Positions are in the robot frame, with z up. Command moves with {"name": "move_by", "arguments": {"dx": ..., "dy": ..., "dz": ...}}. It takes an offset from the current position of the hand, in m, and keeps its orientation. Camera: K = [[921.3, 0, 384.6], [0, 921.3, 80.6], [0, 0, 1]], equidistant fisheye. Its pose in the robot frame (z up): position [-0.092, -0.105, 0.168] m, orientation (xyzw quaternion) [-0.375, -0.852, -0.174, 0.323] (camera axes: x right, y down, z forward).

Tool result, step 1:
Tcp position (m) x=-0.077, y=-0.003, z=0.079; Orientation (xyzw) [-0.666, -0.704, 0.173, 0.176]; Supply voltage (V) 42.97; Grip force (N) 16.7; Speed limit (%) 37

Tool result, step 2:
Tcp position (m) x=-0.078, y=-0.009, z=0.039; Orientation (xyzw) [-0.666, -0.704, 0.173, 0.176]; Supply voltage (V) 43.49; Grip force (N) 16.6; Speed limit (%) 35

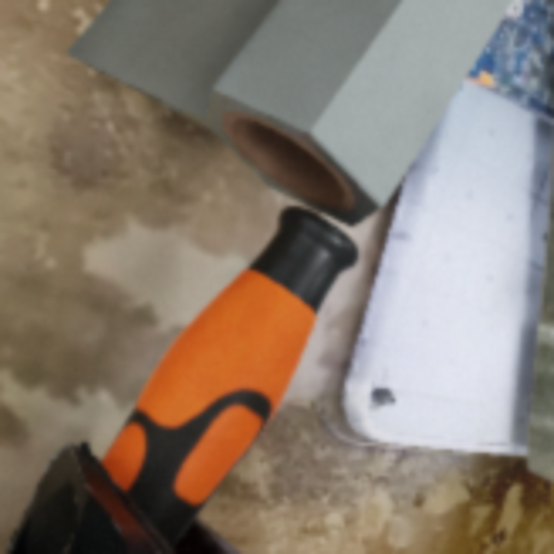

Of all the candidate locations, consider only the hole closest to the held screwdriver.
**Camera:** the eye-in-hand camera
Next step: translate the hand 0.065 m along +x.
{"name": "move_by", "arguments": {"dx": 0.065, "dy": 0.000, "dz": 0.000}}
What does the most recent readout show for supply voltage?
43.49 V
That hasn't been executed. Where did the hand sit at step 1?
x=-0.077, y=-0.003, z=0.079
